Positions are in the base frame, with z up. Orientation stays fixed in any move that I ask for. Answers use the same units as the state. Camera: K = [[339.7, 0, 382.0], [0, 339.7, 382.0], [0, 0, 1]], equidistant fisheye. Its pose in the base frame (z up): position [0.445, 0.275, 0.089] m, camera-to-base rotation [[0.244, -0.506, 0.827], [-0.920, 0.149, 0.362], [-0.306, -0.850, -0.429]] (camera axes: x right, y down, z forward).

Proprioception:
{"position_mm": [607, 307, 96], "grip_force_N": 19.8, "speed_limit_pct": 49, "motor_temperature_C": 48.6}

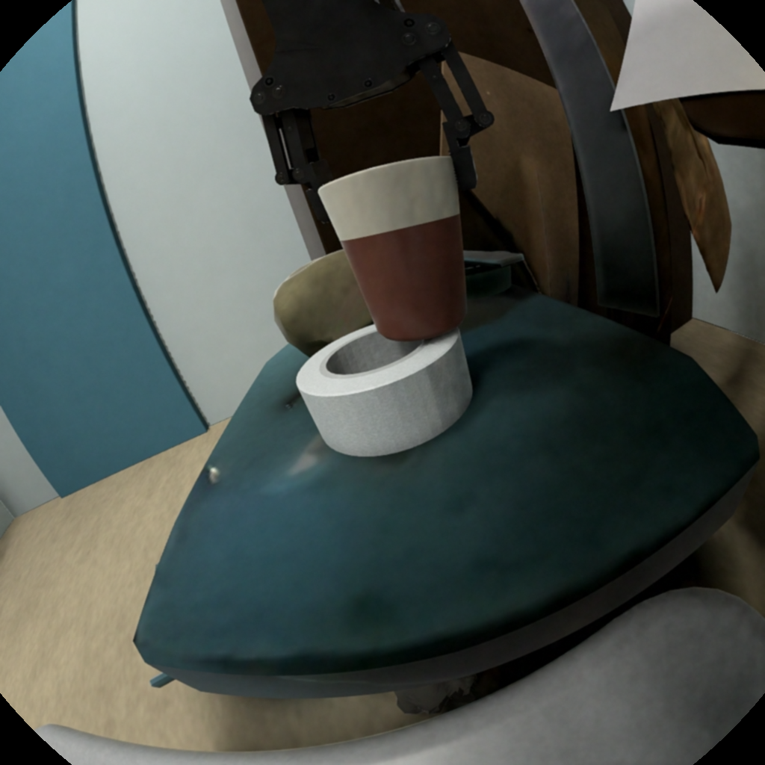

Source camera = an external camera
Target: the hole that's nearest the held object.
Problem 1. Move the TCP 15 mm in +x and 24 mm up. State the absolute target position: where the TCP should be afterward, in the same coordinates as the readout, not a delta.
[622, 307, 120]
